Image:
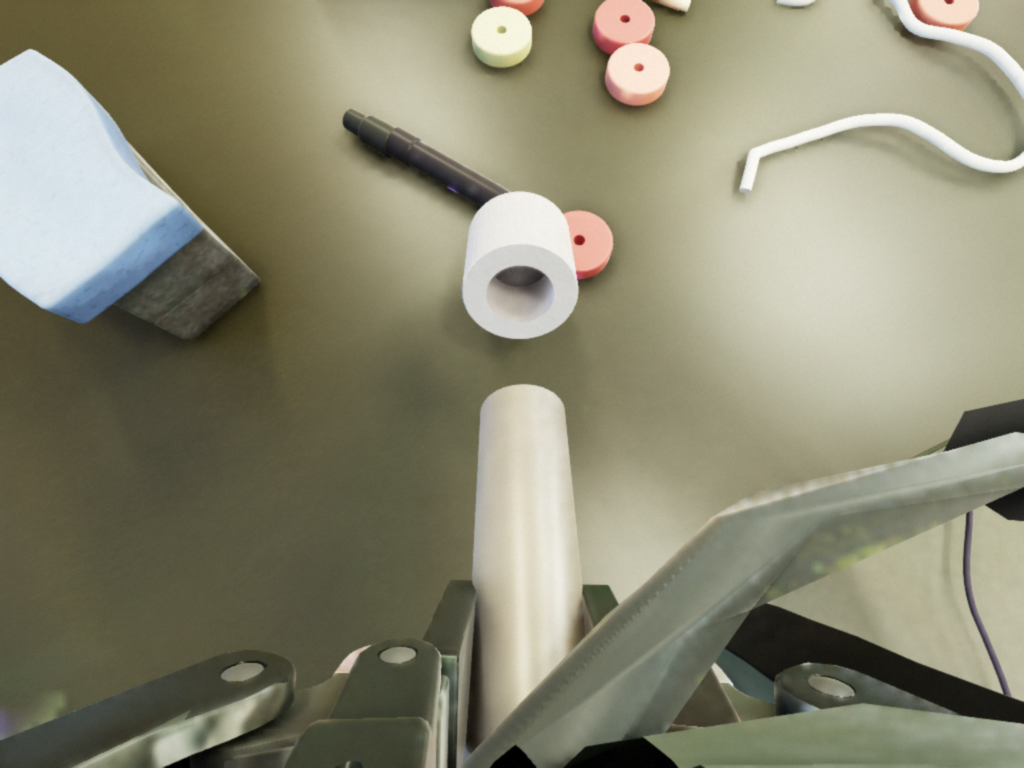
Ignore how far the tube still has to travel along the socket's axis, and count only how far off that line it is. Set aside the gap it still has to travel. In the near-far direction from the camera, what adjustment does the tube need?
Move it farther from the camera.

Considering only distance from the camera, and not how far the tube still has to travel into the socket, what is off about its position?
It is too close to the camera
